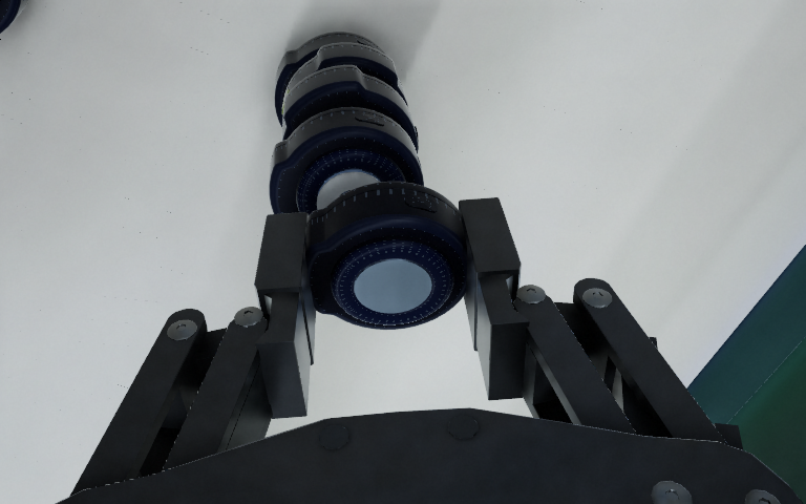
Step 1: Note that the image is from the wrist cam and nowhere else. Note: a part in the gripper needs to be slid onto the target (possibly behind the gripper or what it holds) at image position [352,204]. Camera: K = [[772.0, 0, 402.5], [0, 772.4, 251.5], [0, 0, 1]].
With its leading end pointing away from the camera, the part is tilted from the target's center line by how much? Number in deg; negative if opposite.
-9

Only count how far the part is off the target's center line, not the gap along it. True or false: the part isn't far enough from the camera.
False

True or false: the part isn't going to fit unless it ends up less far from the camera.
True

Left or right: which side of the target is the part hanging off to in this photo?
right

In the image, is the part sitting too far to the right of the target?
Yes

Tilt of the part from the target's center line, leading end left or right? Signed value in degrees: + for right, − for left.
3
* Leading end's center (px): (384, 240)
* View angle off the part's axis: 44°
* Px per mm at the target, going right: 5.1
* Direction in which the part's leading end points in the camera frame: [-0.07, -0.70, 0.71]
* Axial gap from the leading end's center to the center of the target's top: 10.0 mm
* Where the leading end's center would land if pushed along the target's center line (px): (379, 212)
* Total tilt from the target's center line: 9°
